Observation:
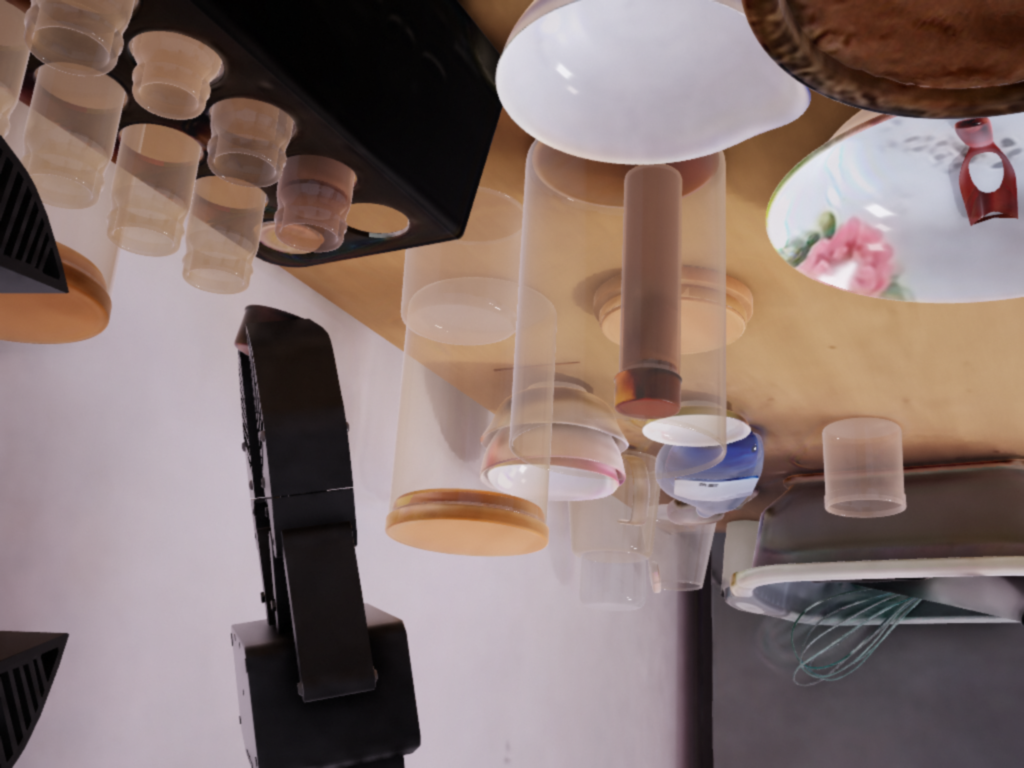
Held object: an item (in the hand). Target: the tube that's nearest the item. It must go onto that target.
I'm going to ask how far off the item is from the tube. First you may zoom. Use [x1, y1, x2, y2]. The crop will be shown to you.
[200, 180, 410, 390]
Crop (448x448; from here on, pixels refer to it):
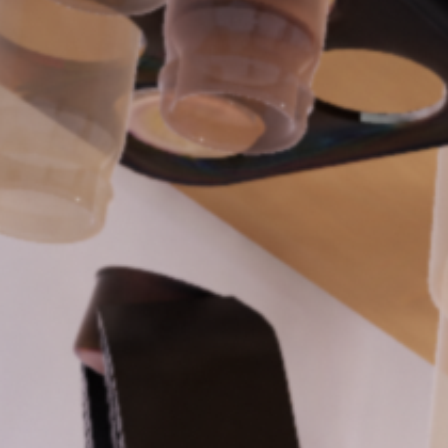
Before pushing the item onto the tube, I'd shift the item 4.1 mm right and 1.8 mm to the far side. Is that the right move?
Not yet. Tilt the item's tail end 11° right and 10° to the near side, pivoting on its leading end. Then make that move, and guide it straight on.
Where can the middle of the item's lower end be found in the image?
[183, 300]
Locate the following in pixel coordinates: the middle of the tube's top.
[232, 123]
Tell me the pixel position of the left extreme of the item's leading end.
[96, 270]
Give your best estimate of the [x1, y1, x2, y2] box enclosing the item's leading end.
[96, 265, 270, 334]
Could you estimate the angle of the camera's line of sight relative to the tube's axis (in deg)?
64
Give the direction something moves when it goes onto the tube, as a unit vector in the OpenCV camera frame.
[0.06, -0.94, 0.34]
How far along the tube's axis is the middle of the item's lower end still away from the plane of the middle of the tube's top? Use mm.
35.7 mm
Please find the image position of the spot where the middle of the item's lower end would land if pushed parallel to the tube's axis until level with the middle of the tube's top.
[209, 115]
